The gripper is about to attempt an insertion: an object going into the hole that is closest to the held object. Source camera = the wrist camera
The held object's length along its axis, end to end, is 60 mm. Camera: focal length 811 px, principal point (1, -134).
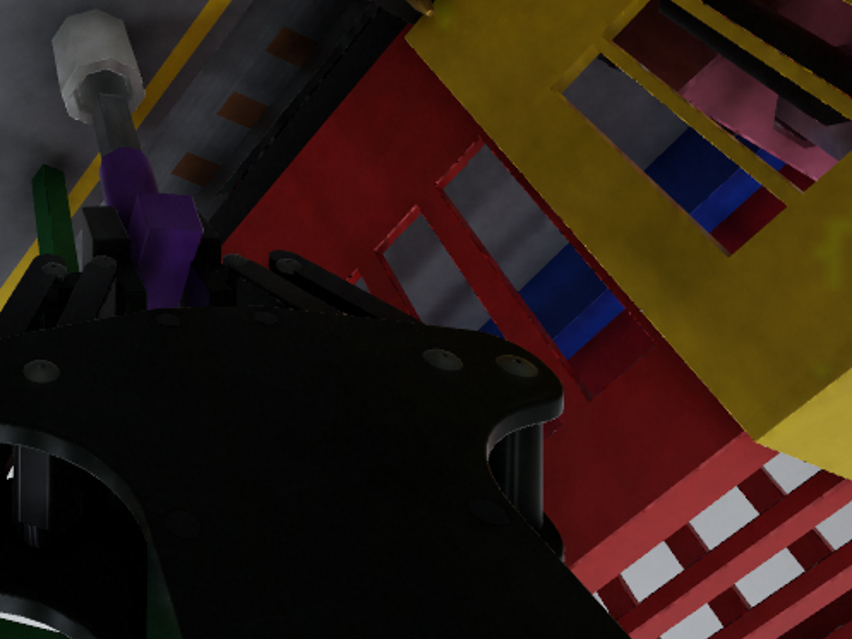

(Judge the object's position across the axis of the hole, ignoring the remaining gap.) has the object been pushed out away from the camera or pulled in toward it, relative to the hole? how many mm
pushed out away from the camera, 2.6 mm
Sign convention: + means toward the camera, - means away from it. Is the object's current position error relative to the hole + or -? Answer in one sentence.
The error is -.
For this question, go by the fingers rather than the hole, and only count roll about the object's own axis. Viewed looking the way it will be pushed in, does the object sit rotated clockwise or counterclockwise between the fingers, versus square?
clockwise
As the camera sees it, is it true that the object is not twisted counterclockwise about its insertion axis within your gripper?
Yes
